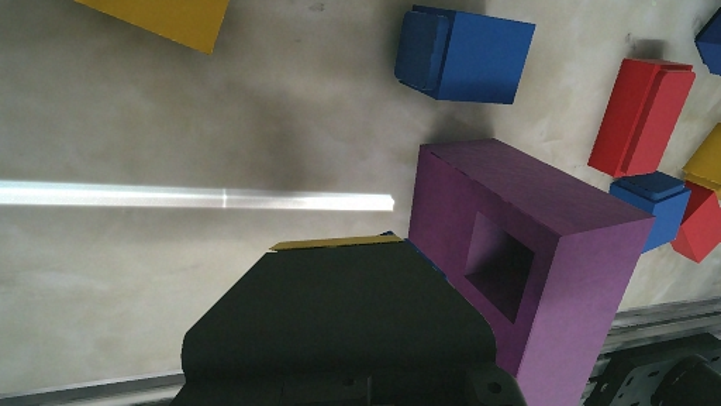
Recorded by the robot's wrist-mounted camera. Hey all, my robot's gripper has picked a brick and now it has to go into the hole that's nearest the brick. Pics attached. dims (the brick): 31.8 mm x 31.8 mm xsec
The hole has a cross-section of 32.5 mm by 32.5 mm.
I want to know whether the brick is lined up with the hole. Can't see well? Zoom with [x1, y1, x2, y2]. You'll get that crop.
[310, 150, 550, 390]
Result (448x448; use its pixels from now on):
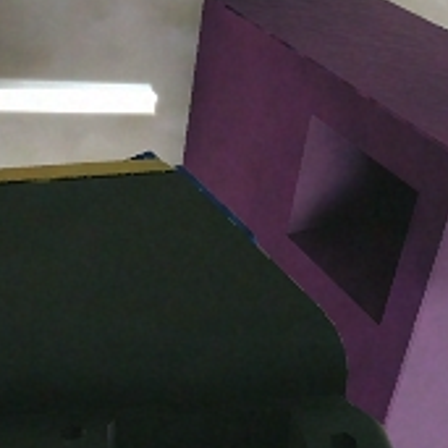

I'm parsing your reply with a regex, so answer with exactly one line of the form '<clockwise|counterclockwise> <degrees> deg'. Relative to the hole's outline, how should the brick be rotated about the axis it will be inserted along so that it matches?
counterclockwise 5 deg

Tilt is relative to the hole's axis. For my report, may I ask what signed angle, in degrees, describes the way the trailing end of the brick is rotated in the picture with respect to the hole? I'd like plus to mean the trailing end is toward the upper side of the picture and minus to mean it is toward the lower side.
-10°

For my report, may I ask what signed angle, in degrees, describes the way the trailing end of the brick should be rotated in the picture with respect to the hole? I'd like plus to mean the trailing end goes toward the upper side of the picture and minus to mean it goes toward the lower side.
+10°

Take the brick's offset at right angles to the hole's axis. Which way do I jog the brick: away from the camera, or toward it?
toward

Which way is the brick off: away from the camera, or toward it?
away

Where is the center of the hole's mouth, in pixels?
(344, 216)

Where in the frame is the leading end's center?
(210, 245)

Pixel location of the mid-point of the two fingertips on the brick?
(70, 280)

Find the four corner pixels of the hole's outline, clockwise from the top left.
(311, 113), (418, 192), (380, 326), (286, 235)

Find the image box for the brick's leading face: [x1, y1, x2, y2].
[168, 157, 261, 335]

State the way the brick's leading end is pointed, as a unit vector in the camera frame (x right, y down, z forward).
[0.86, -0.28, 0.42]

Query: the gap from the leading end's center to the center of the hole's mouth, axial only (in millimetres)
30.2

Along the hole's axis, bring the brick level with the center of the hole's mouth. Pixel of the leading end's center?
(330, 218)

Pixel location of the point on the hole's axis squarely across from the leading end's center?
(221, 244)
